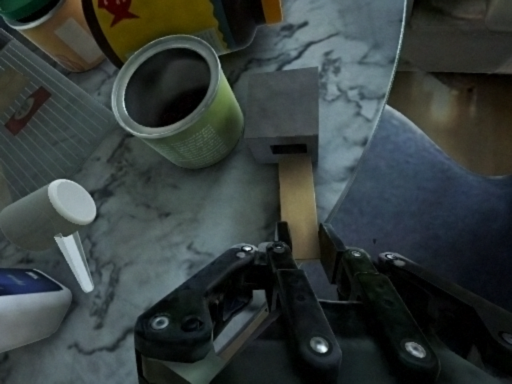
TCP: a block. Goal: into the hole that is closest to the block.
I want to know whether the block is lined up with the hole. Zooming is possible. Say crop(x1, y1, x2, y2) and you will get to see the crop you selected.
crop(200, 130, 370, 300)
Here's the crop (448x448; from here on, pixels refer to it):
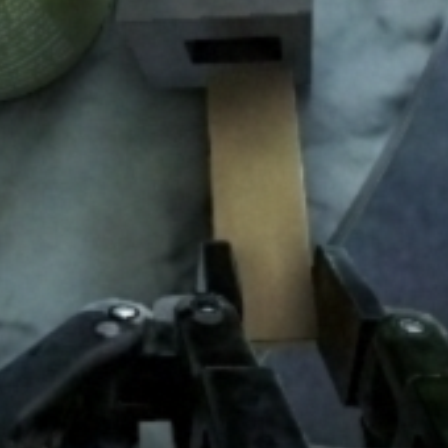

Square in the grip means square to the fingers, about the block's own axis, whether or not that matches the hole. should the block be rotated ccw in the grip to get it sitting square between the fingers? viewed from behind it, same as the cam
no

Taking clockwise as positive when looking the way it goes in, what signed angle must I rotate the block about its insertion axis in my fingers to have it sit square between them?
11.4°

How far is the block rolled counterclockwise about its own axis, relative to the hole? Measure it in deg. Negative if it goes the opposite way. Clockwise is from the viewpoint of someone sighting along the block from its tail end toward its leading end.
-2.9

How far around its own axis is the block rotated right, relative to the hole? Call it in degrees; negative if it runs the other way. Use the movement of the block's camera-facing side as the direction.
2.9

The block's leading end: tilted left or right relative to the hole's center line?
Left

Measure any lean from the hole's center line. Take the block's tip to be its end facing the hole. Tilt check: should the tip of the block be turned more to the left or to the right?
right

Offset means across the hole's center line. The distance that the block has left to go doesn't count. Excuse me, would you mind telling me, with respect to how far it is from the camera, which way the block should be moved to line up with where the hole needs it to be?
Nearer the camera

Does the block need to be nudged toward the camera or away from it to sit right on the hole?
Toward it

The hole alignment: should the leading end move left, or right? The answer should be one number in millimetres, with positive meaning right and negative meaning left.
-4.7

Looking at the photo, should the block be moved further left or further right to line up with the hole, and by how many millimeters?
Further left, 4.7 mm

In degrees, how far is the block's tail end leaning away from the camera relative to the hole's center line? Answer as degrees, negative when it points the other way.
-7.2
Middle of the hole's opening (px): x=233, y=51
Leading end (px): x=249, y=84
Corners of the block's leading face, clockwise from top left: x=205, y=75, x=291, y=67, x=290, y=92, x=210, y=99
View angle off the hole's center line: 64.7 degrees
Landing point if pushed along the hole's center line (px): x=249, y=71
